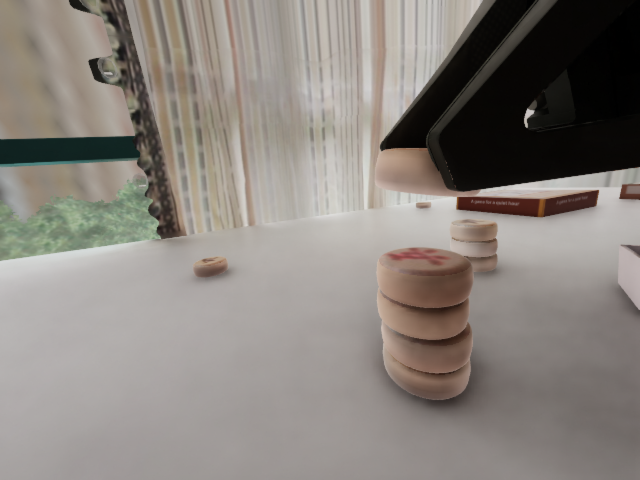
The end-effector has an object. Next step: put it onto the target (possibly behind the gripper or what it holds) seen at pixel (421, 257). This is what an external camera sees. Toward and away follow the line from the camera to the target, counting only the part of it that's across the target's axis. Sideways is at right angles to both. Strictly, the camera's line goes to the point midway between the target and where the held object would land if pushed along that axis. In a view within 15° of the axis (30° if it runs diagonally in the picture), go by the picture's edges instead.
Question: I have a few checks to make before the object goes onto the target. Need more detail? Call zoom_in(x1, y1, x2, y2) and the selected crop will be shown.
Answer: zoom_in(340, 120, 550, 330)
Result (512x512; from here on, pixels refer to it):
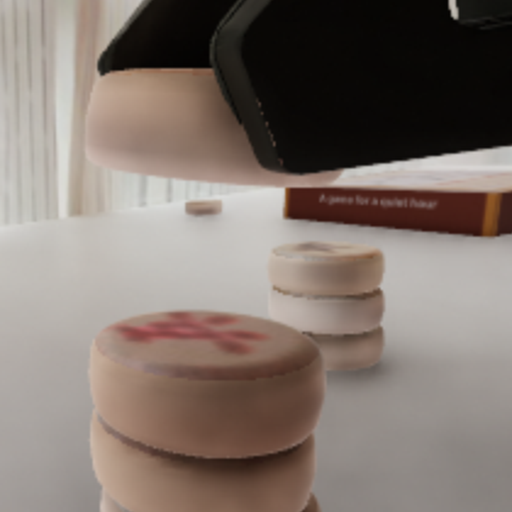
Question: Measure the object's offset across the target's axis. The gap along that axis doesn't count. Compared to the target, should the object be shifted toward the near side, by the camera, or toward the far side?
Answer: Toward the far side, 2.1 mm.
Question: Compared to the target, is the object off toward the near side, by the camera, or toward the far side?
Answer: Toward the near side, 2.1 mm.
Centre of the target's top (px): [199, 335]
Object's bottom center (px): [201, 174]
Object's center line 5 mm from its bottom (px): [210, 127]
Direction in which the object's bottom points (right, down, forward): [-0.06, 0.95, 0.30]
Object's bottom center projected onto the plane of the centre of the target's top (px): [199, 341]
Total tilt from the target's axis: 10°
